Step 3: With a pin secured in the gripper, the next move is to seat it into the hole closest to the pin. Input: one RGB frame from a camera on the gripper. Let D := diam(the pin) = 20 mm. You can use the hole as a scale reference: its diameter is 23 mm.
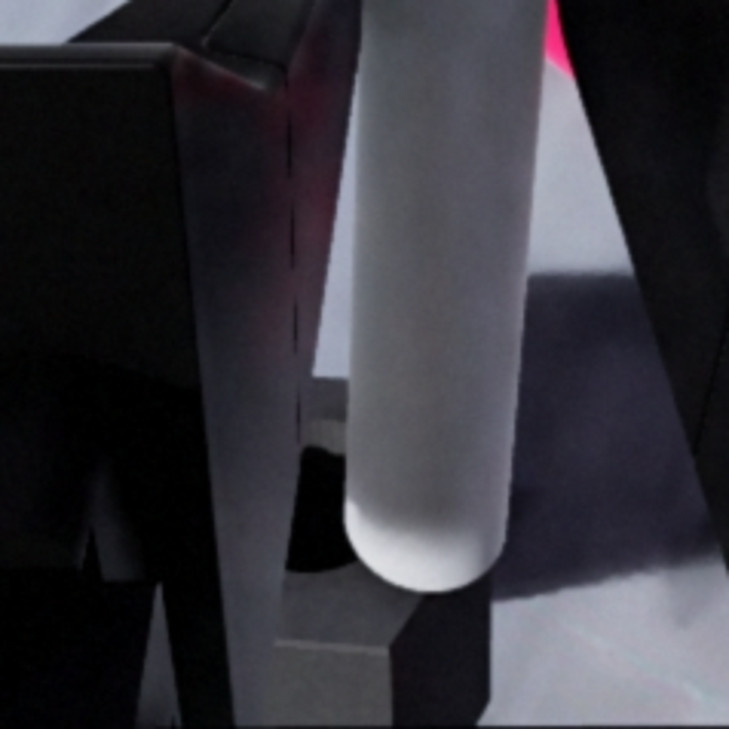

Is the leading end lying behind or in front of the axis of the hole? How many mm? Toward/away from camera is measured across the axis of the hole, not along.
6 mm in front
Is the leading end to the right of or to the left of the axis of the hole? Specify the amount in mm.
14 mm right
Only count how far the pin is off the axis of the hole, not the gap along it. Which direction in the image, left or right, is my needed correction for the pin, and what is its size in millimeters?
Left, 14 mm
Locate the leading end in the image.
(425, 516)
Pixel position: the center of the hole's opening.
(314, 490)
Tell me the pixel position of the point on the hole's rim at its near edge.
(312, 572)
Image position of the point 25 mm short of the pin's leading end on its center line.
(434, 349)
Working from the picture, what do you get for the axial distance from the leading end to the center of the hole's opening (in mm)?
2
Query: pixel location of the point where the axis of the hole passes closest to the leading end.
(314, 480)
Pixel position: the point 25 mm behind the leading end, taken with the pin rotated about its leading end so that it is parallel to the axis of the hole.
(421, 348)
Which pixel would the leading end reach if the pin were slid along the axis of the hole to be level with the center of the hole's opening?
(425, 526)
